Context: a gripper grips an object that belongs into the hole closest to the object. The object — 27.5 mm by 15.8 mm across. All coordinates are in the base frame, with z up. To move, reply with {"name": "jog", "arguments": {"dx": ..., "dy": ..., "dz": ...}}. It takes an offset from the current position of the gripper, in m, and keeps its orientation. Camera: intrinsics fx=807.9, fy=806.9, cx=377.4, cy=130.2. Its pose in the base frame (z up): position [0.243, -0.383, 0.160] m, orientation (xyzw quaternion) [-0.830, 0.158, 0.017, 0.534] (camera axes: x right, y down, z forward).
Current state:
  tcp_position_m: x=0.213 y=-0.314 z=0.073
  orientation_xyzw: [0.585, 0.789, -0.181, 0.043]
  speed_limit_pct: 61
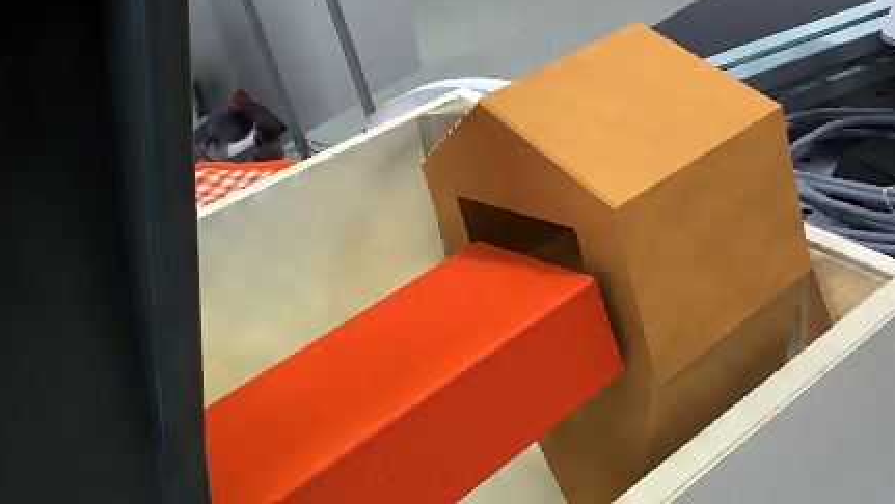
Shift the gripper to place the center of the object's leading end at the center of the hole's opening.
{"name": "jog", "arguments": {"dx": 0.000, "dy": 0.007, "dz": 0.003}}
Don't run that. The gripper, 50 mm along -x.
{"name": "jog", "arguments": {"dx": -0.050, "dy": 0.000, "dz": 0.000}}
